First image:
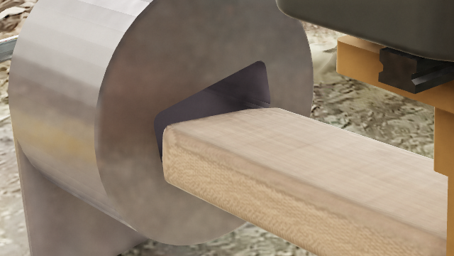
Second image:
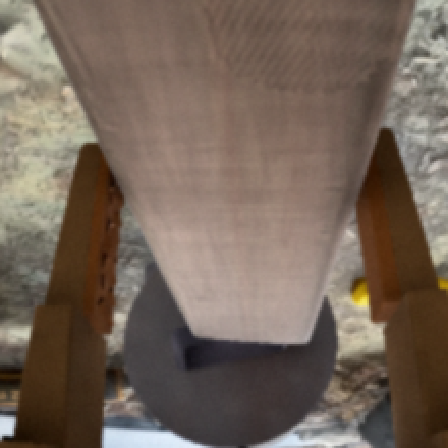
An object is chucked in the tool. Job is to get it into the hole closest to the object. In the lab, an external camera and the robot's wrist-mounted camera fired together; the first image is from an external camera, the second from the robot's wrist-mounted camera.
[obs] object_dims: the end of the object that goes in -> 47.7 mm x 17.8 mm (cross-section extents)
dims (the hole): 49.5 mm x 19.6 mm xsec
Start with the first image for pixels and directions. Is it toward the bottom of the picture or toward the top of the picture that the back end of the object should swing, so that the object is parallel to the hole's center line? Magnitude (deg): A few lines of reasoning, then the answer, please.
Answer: Leading end at [209, 137]
50 mm back along its center line: [319, 180]
If it were straight, that would be at [320, 182]
The difference has a component of 1.7 px toward the top of the picture
At about 3.55 px/mm, that's 1.7 / 3.55 = 0.5 mm
Its back end leans asin(0.5 / 50) = 1° that way, so its leading end points toward the bottom of the picture
=> down, 1°
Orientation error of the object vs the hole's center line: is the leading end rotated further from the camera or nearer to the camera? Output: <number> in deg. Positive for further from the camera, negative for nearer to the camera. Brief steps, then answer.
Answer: Leading end at [209, 137]
50 mm back along its center line: [319, 180]
If it were straight, that would be at [320, 182]
The difference has a component of 1.9 px nearer to the camera
At about 2.31 px/mm, that's 1.9 / 2.31 = 0.8 mm
Its back end leans asin(0.8 / 50) = 1° that way, so its leading end points further from the camera
=> 1
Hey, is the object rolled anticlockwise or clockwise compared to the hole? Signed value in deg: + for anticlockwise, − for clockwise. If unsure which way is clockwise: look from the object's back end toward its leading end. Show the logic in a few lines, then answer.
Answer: Across its leading end, its midline runs from [209, 159] to [209, 115]
Matched to the hole, that would run from [213, 157] to [204, 117]
So it's rolled about 16° clockwise
=> -16
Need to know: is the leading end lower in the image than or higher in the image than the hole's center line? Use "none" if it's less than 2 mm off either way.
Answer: lower
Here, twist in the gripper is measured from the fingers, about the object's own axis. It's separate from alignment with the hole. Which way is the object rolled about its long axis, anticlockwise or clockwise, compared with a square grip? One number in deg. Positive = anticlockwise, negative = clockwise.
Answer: -6
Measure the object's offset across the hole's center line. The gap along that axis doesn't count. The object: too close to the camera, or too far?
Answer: Too close
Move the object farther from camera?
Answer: Yes
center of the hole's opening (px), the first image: [215, 112]
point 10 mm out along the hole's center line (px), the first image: [234, 119]
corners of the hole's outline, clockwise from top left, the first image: [150, 116], [264, 57], [272, 108], [163, 169]
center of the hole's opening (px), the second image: [229, 339]
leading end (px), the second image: [253, 325]
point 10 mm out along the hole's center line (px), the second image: [227, 333]
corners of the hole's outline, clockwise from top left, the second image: [169, 329], [280, 306], [290, 349], [176, 372]
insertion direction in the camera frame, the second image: [0.05, 0.44, 0.90]
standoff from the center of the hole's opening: 10.1 mm
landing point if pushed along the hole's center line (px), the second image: [253, 331]
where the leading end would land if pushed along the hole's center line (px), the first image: [190, 129]
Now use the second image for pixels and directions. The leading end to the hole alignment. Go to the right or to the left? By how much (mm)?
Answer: left, 10.7 mm
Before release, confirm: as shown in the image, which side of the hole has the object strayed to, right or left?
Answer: Right
